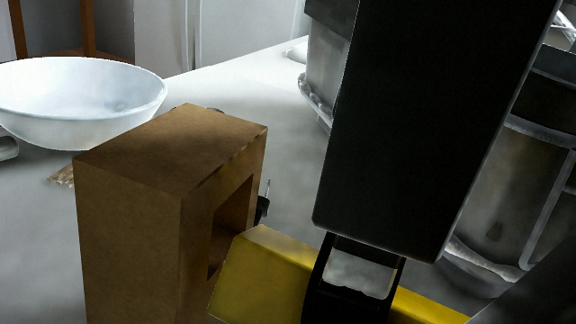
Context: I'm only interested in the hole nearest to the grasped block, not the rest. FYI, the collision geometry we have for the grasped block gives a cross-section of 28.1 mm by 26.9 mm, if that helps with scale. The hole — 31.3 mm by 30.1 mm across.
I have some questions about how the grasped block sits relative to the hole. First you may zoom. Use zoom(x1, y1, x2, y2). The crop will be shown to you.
zoom(90, 54, 360, 324)
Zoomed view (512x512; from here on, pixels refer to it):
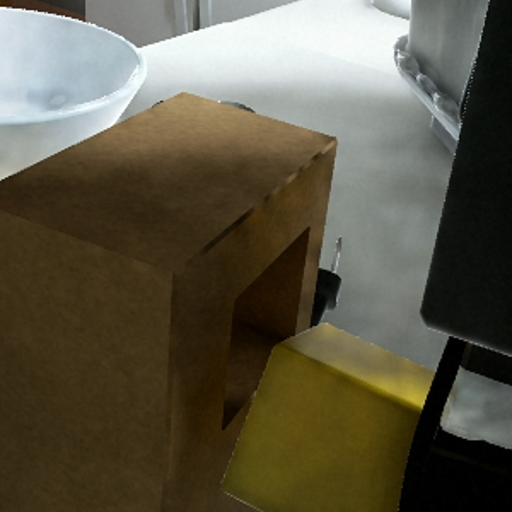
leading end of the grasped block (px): [274, 398]
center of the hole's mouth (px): [267, 324]
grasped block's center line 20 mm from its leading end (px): [373, 445]
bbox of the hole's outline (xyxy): [221, 223, 310, 433]
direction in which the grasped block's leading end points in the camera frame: [-0.91, -0.37, 0.21]

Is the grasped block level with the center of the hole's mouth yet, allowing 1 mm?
no
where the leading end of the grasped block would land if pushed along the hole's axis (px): [236, 383]
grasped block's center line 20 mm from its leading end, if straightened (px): [375, 438]

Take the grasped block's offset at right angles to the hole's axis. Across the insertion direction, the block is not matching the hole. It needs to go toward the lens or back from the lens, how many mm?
Back from the lens, 4.1 mm.

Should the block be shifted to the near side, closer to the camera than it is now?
No

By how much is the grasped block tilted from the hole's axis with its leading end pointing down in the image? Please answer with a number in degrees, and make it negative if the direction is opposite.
-4

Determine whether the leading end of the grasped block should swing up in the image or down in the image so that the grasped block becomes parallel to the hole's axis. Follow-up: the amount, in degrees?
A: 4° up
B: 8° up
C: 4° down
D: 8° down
C

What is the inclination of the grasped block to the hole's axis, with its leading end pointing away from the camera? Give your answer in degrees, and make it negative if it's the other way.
-2

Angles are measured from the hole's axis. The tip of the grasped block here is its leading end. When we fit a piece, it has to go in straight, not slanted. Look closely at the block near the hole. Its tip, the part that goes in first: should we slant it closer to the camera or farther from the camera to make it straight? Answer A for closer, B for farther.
B

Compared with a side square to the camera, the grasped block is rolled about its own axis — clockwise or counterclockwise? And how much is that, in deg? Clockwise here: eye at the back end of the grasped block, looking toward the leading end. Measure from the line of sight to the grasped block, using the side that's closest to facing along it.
counterclockwise, 20°

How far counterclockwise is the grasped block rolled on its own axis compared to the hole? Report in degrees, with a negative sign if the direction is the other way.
-25
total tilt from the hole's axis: 4°
